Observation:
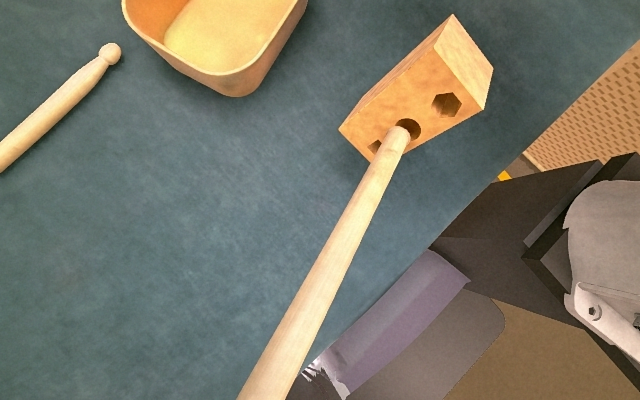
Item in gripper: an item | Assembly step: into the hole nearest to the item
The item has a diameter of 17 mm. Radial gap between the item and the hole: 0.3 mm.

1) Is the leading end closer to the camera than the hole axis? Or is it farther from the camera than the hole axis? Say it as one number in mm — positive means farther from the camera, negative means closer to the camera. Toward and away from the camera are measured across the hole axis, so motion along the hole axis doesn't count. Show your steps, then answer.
Leading end at (397, 137), hole at (407, 130)
Gap along the axis ≈ 1.8 mm
Pushed straight in, it lands at (398, 135)
Its miss has a component of 8.6 px farther from the camera
Scale that way ≈ 1.26 px/mm
Offset = 8.6 / 1.26 = 6.8 mm
=> 6.8

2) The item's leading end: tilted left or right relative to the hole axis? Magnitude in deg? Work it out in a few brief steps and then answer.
Leading end at (397, 137)
50 mm back along its center line: (372, 185)
If it were straight, that would be at (372, 185)
The difference has a component of 0.2 px left
At about 1.73 px/mm, that's 0.2 / 1.73 = 0.1 mm
Its back end leans asin(0.1 / 50) = 0° that way
=> 0 degrees

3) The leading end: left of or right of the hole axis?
left

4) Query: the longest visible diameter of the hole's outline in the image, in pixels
27

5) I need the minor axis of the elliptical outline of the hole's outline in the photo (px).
23

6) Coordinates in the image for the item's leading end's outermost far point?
(393, 146)

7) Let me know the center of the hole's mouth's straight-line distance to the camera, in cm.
19.6 cm

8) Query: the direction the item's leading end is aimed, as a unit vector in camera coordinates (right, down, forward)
[0.46, -0.70, 0.55]

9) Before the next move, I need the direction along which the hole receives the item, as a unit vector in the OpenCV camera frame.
[0.46, -0.70, 0.55]

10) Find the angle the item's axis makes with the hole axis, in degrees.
0
